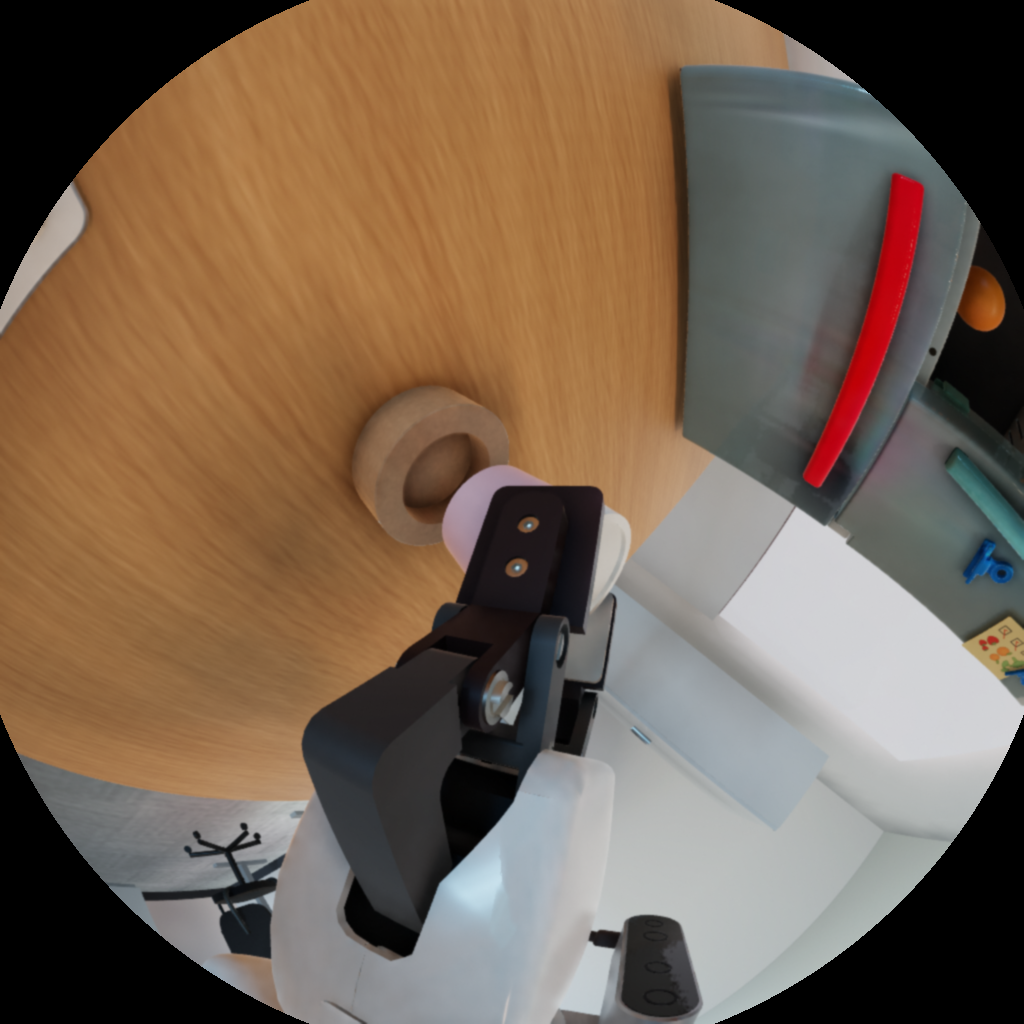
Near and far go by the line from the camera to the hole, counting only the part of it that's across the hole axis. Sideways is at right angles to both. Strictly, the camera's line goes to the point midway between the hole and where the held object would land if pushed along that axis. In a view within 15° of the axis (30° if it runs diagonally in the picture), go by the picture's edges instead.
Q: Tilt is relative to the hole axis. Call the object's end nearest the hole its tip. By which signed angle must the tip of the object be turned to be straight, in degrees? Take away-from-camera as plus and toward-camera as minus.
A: -6°

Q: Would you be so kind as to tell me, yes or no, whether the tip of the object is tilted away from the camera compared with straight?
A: Yes

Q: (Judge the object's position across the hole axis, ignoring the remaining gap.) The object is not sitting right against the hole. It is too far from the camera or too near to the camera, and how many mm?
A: Too near to the camera, by 2.4 mm.
